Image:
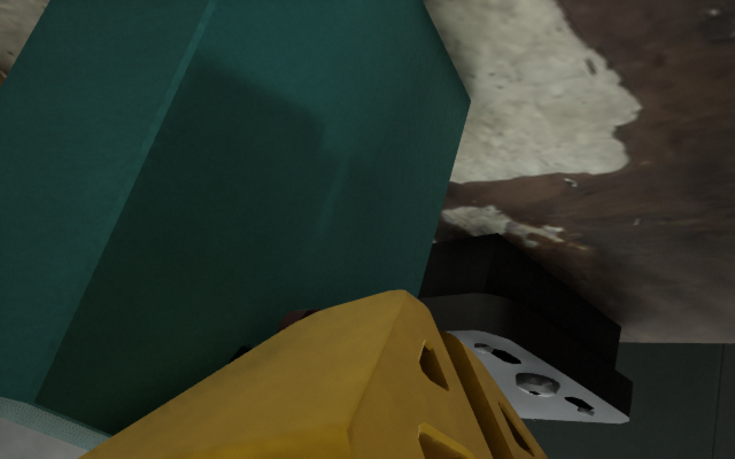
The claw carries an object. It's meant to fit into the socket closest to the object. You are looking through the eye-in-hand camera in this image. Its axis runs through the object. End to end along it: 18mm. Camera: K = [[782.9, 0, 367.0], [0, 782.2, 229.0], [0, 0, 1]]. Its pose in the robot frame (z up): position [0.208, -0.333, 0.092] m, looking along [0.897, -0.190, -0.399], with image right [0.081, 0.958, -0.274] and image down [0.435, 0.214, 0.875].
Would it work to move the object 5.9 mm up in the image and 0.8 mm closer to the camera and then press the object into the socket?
No. That move goes the wrong way. Tilt the object's back end 7 degrees down in the image and 9 degrees farther from the camera, pivoting on its leading end. Move the object 5.9 mm down in the image and 0.8 mm closer to the camera. Then push it straight in.
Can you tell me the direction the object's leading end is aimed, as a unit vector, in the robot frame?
[0.51, -0.86, 0.08]
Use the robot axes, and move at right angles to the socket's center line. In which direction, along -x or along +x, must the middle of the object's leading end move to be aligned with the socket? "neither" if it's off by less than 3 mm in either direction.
neither
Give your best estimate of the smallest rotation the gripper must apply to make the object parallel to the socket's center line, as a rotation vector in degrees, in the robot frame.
[4, 2, -11]
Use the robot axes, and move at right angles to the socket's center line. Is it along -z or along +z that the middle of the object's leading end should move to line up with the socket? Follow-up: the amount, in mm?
+z, 5.9 mm
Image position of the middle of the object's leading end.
[298, 343]
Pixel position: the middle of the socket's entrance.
[247, 383]
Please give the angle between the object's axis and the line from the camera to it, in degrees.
48 degrees
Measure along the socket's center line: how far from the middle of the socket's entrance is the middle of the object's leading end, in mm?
5.9 mm
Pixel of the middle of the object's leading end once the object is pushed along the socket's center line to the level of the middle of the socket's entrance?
[259, 337]
